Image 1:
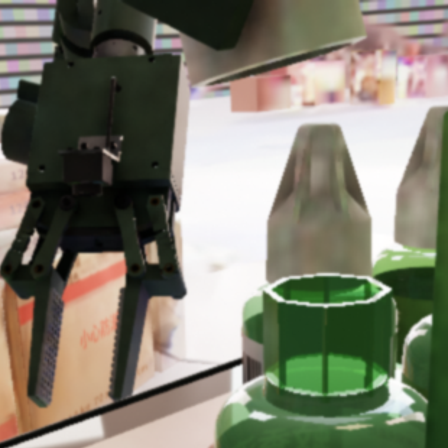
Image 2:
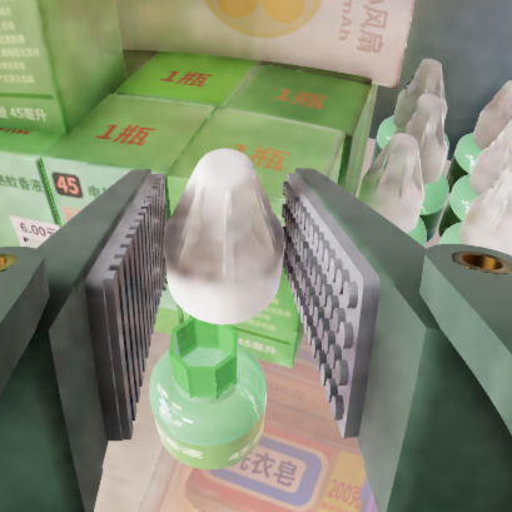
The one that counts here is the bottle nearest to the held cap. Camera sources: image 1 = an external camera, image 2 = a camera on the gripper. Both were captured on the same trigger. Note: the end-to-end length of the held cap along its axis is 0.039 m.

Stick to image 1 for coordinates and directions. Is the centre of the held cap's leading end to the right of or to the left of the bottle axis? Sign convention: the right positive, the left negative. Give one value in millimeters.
-7.8

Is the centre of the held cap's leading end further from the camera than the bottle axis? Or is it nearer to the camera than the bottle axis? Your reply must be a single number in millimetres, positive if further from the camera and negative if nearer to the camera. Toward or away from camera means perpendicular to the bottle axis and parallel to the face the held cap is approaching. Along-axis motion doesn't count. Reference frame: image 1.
-4.2

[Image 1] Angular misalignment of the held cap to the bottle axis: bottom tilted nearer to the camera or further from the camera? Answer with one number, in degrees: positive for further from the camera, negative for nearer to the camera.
-3

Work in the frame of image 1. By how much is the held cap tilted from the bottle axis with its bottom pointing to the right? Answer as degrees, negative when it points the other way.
+12

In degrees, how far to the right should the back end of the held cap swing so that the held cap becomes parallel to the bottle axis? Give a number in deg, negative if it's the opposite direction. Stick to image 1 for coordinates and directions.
+12
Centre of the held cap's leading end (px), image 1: (277, 65)
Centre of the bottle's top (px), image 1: (326, 289)
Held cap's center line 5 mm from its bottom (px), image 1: (270, 31)
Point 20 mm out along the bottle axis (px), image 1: (327, 169)
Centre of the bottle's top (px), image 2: (203, 342)
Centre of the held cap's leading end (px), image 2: (223, 273)
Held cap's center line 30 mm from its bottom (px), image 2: (224, 196)
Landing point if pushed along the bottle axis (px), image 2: (226, 357)
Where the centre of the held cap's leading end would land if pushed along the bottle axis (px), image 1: (279, 296)
